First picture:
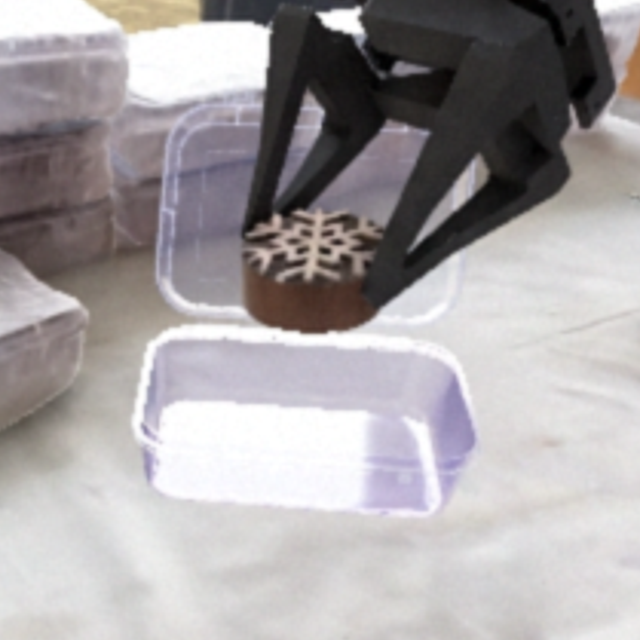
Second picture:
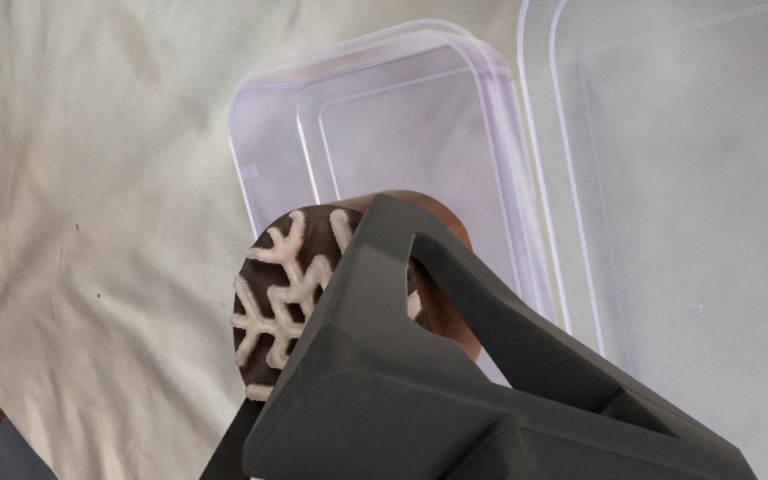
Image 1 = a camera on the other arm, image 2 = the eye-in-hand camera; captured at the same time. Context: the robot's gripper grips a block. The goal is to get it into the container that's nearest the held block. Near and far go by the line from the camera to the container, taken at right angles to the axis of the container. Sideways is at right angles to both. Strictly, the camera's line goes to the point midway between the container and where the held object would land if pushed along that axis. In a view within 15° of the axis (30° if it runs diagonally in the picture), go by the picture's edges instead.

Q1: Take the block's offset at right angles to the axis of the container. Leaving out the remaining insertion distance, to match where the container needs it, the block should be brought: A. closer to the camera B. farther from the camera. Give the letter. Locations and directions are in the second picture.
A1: B
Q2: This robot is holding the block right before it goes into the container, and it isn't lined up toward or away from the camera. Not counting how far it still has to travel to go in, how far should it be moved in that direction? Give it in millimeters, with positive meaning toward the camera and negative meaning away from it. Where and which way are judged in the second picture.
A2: -20 mm
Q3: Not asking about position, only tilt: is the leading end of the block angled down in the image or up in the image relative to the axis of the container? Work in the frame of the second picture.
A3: Down
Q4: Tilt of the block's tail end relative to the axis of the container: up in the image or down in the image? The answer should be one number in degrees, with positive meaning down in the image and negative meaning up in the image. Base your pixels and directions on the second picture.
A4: -8
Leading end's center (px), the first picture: (310, 299)
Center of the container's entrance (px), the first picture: (305, 387)
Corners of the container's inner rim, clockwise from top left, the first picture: (158, 325), (450, 343), (483, 462), (138, 436)
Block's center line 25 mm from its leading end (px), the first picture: (312, 238)
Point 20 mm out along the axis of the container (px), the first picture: (313, 342)
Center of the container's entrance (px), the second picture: (377, 279)
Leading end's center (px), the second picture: (389, 304)
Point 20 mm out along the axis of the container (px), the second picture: (340, 303)
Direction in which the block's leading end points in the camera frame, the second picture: [0.57, -0.15, 0.81]
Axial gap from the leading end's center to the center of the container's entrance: 27 mm
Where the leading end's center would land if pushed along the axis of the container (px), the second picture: (438, 269)
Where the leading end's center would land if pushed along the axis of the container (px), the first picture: (299, 360)
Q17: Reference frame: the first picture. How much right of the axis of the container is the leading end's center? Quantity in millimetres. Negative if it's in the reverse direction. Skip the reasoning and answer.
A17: -4
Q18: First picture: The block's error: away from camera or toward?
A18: Away from the camera.
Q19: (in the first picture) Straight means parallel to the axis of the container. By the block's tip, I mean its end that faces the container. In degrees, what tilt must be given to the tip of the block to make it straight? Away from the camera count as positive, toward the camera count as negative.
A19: -4°
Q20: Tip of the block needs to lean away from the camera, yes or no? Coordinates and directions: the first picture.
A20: No
